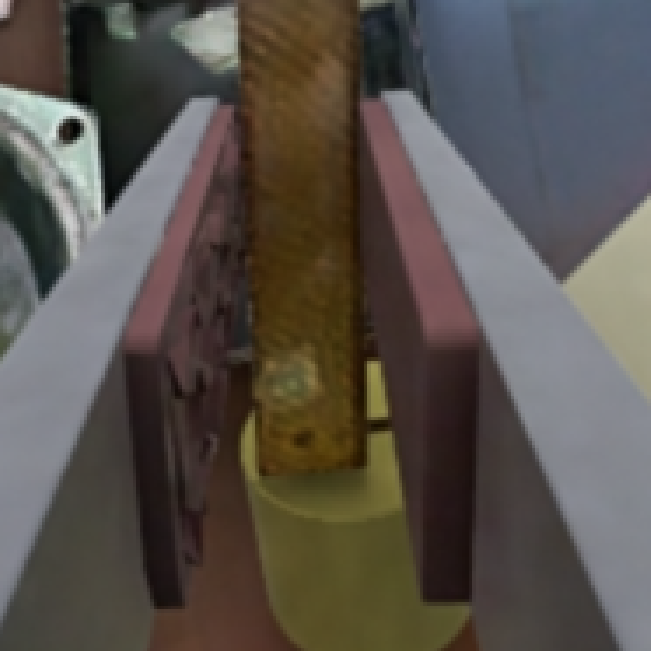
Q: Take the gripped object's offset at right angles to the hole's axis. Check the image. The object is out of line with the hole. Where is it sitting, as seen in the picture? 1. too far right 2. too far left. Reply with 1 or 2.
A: 2

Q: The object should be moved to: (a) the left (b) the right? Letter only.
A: b

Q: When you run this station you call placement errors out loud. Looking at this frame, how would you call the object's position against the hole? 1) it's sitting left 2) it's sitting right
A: 1

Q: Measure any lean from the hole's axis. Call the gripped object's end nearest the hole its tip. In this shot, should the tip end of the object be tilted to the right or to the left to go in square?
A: It should be tilted to the right.

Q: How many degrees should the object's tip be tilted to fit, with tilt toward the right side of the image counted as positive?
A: 6°

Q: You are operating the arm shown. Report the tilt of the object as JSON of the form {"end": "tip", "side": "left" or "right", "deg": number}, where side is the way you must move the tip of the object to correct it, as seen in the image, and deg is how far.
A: {"end": "tip", "side": "right", "deg": 6}

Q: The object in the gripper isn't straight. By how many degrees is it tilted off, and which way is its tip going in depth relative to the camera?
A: 3°, tip toward the camera

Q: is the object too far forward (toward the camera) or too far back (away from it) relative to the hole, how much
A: too far forward, 9 mm

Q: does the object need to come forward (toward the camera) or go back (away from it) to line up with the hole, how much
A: back, 9 mm

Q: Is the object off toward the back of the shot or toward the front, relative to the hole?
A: Toward the front
